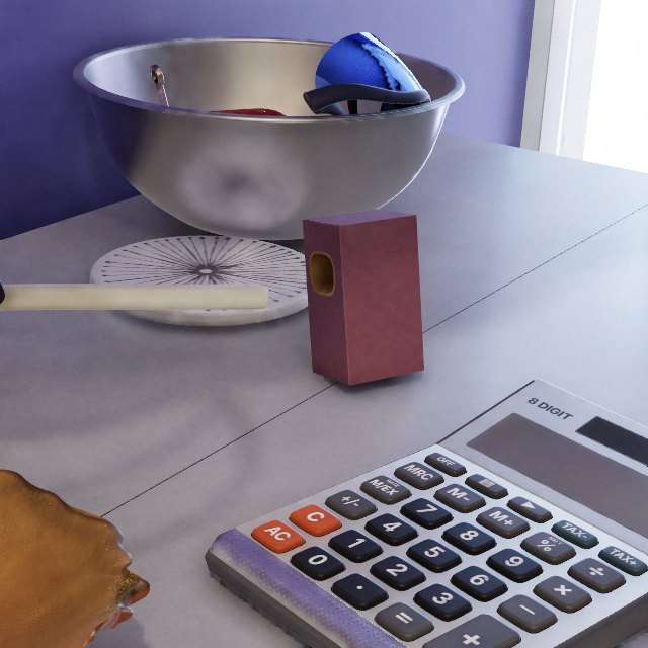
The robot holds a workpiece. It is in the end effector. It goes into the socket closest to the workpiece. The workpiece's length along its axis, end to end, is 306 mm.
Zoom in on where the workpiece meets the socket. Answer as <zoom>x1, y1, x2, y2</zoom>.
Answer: <zoom>170, 170, 400, 400</zoom>
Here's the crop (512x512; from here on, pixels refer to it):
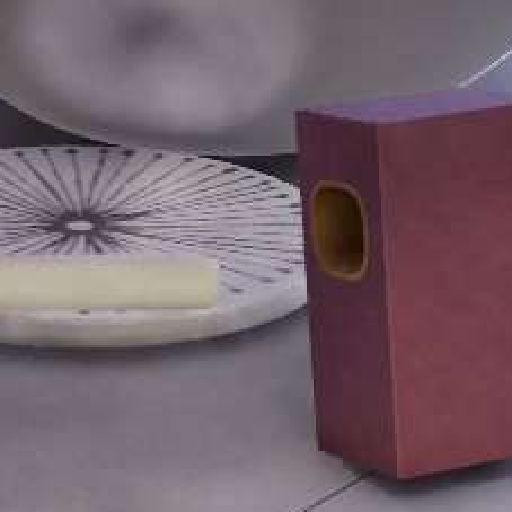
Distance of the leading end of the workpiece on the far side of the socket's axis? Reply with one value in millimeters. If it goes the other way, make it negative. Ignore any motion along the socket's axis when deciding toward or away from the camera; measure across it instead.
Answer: -4
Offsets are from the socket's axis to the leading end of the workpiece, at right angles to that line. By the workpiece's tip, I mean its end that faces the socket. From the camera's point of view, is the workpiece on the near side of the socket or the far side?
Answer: The near side.
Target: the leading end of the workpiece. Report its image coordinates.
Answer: (207, 281)
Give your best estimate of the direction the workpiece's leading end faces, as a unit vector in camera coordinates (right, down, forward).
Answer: [0.86, -0.04, 0.52]
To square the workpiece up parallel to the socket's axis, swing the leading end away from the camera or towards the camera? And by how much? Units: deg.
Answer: towards, 2 degrees
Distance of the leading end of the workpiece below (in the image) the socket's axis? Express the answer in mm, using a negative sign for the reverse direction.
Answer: +5
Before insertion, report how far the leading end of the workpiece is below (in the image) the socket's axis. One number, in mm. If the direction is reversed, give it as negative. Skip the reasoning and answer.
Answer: +5
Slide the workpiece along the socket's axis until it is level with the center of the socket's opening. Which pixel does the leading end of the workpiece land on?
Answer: (355, 256)
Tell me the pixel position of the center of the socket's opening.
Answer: (338, 230)
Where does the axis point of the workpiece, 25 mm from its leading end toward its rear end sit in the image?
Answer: (71, 286)
